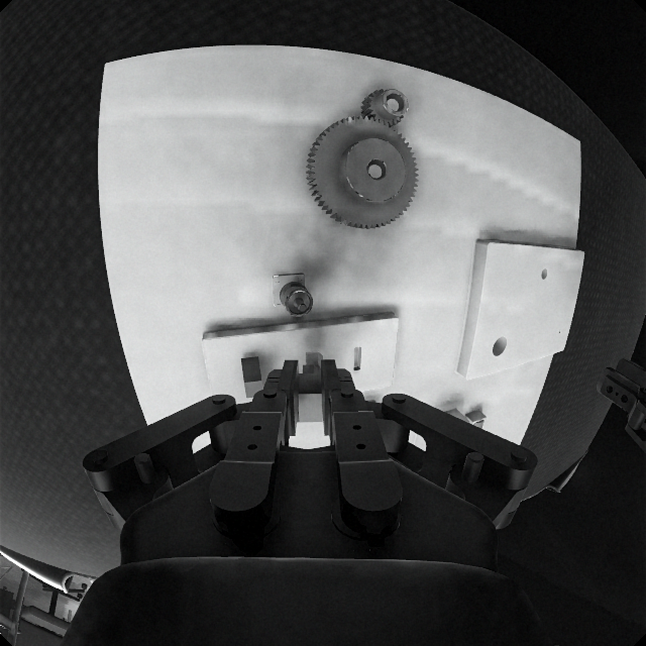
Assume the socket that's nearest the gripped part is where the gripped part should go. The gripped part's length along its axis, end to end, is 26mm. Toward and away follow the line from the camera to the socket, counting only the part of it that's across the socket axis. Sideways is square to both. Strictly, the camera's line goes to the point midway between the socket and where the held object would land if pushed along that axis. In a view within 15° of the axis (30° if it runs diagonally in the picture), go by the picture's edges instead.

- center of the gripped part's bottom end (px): x=310, y=376
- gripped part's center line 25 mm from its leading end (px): x=310, y=407
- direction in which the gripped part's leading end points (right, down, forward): [-0.03, -0.50, 0.86]
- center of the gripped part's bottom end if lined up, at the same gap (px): x=317, y=370
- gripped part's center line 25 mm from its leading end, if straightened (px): x=322, y=400
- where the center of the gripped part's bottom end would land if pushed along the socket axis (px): x=308, y=370
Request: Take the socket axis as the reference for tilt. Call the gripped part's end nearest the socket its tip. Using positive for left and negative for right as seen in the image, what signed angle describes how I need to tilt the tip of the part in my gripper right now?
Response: 16.4°
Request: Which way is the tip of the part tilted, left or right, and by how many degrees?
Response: Right, 16.4 degrees
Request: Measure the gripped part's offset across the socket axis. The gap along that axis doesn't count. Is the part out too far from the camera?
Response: Yes
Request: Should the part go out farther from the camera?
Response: No
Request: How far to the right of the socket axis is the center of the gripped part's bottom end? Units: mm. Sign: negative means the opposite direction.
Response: -5
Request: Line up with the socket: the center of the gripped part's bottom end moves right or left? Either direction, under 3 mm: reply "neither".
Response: right
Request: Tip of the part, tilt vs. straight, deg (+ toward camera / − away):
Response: 3.2°
